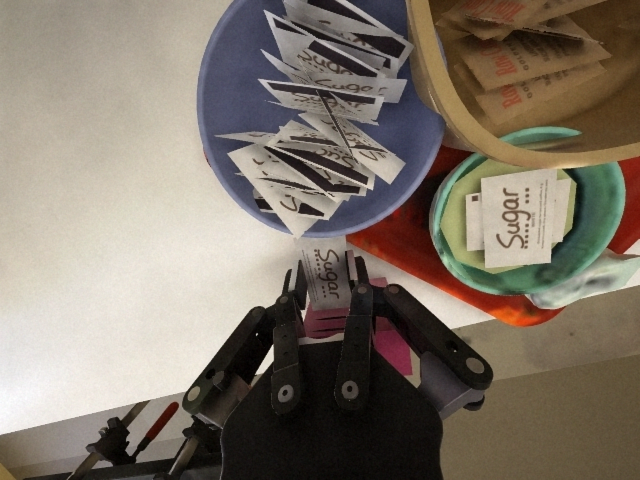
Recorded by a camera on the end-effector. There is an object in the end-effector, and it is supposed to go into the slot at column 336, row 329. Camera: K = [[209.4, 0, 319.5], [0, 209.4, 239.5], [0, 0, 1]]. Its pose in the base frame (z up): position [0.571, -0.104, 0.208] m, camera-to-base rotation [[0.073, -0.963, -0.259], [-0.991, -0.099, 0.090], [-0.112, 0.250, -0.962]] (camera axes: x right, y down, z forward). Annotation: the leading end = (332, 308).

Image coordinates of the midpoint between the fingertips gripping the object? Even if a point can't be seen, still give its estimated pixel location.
(325, 261)

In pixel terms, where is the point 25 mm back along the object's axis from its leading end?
(326, 280)

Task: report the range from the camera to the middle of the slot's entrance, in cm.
16.6 cm

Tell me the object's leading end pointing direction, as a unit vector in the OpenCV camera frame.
[0.18, 0.98, 0.11]

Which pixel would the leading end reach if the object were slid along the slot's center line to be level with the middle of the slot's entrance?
(332, 311)

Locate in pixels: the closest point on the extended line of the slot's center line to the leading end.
(336, 325)

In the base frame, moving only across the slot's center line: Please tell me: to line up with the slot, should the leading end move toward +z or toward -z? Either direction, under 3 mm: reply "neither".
+z

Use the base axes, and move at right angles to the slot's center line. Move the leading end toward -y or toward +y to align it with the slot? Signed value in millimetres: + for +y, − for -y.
-4

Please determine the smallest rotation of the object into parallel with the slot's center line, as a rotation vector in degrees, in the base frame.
[2, -7, 0]

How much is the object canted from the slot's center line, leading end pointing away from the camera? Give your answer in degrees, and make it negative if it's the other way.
-6.7

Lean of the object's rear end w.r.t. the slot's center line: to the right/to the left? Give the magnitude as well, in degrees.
1.2° right

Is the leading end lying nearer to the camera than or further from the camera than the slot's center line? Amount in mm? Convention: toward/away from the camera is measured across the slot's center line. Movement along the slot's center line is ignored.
23 mm further

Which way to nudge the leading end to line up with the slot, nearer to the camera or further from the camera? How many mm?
23 mm nearer
